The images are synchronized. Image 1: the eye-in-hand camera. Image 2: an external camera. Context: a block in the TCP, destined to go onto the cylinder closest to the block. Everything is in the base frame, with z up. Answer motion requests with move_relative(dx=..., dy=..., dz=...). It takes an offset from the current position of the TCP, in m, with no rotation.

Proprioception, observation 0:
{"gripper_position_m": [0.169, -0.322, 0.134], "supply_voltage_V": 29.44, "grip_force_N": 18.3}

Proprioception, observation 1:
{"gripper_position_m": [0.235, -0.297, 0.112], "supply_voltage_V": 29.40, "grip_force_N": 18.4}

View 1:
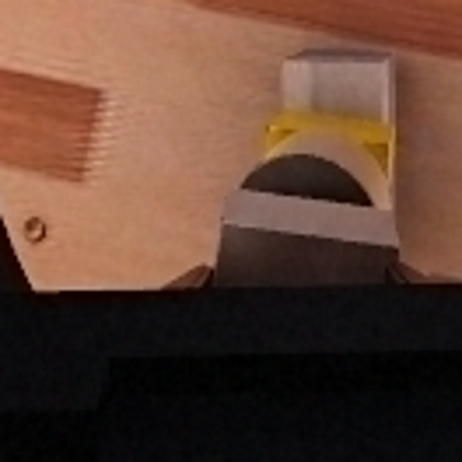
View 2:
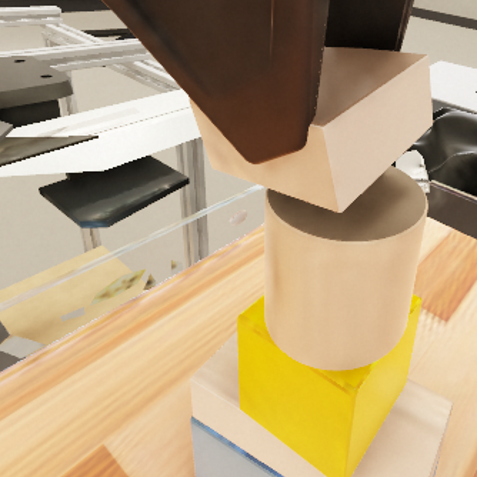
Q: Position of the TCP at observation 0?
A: [0.169, -0.322, 0.134]
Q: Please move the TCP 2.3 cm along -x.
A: move_relative(dx=-0.023, dy=0.000, dz=0.000)
